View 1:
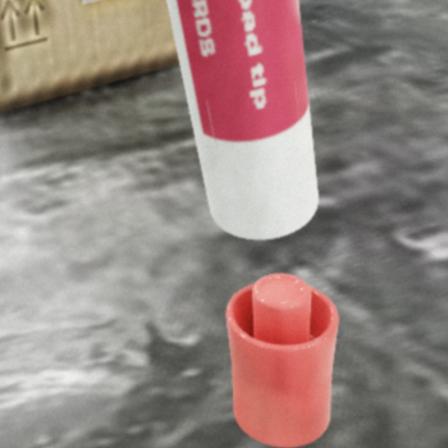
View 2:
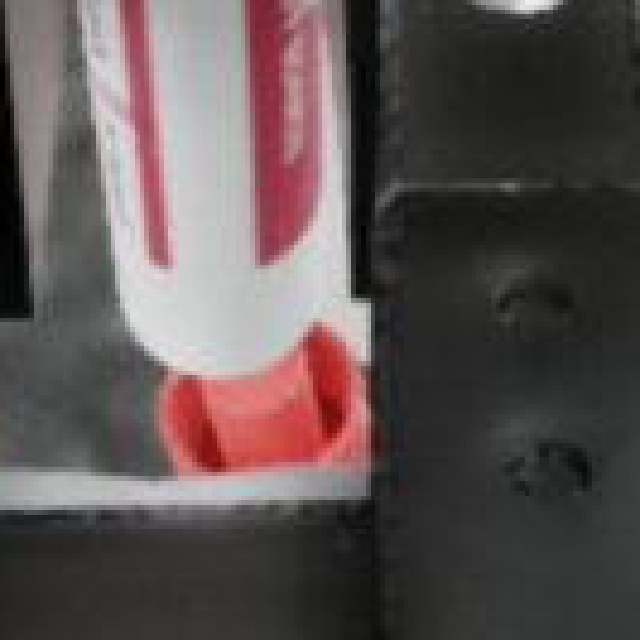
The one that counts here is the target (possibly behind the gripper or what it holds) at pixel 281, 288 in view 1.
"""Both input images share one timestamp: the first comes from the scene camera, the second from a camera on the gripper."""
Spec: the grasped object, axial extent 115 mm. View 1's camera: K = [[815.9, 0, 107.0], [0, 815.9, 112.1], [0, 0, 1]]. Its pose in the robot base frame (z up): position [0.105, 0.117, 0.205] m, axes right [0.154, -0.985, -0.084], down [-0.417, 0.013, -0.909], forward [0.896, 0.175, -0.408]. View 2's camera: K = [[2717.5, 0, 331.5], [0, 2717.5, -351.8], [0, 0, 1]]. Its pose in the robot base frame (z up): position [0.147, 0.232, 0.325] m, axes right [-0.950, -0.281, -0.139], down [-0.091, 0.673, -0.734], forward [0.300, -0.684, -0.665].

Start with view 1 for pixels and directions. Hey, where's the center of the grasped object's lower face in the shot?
(263, 204)
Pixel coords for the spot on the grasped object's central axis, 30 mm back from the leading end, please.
(238, 41)
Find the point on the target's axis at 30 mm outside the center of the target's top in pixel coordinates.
(282, 127)
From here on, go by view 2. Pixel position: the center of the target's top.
(251, 368)
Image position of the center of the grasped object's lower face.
(221, 286)
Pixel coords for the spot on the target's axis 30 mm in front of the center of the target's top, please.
(193, 161)
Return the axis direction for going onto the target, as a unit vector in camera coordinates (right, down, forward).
[0.14, 0.73, 0.66]
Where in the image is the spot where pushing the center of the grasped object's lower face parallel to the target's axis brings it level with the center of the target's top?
(253, 397)
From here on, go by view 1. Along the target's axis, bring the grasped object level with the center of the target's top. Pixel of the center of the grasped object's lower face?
(264, 292)
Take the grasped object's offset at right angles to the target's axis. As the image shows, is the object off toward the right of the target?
No
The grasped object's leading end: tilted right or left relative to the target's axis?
right
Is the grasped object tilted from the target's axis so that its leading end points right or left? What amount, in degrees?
right, 6°
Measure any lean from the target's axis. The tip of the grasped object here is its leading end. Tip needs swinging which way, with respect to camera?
Toward the camera.
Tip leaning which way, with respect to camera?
Away from the camera.
